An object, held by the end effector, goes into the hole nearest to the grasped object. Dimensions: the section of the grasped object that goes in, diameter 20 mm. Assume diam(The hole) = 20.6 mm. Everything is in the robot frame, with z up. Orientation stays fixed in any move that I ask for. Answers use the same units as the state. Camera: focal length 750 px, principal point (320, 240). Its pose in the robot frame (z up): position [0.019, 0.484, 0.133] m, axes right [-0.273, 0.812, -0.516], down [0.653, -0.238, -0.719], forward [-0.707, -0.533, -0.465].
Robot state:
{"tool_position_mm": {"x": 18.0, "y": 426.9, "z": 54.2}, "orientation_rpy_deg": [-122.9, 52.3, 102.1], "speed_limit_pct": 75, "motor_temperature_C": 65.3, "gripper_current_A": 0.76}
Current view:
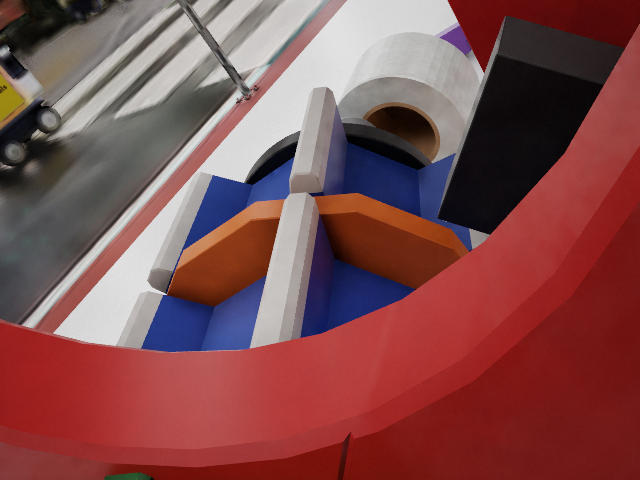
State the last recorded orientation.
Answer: [-122.9, 52.3, 102.1]

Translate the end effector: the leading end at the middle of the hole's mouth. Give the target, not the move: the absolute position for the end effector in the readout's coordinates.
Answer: {"x": 14.1, "y": 438.3, "z": 49.2}

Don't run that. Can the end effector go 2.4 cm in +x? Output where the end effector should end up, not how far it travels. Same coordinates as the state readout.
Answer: {"x": 42.0, "y": 426.9, "z": 54.2}
